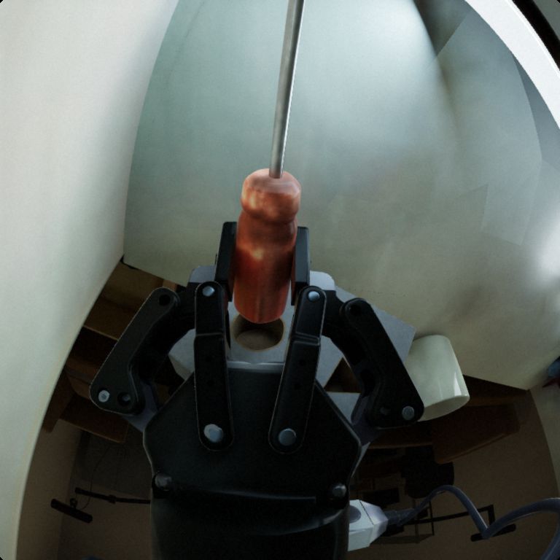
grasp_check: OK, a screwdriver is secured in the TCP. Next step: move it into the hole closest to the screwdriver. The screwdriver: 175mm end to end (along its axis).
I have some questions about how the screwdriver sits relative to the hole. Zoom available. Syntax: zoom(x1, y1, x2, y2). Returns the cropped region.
zoom(40, 110, 370, 440)
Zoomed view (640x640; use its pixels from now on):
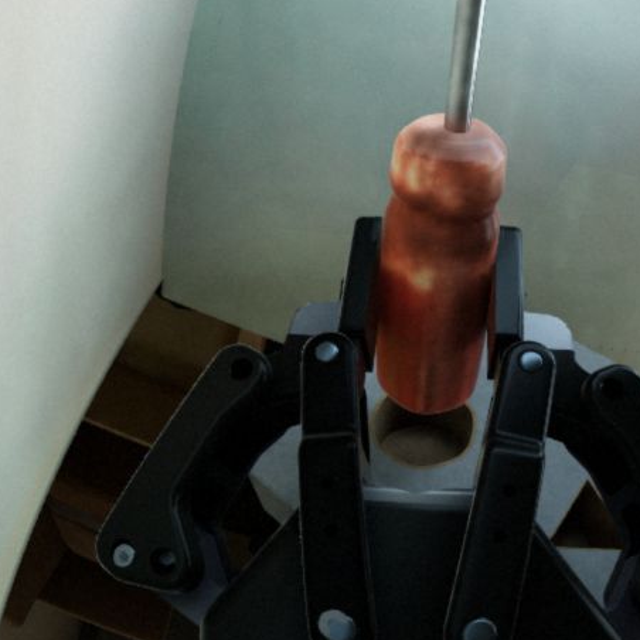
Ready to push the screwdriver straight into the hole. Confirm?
Yes. It's lined up and straight, so slide it straight in.
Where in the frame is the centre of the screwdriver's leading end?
(427, 379)
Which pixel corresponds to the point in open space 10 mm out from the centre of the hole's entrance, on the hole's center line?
(425, 406)
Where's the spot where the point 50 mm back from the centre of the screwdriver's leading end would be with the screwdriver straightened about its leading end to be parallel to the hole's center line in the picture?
(437, 256)
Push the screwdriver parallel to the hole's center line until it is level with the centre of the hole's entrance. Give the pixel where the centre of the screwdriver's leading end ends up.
(424, 422)
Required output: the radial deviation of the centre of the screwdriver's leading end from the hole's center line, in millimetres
0.4 mm
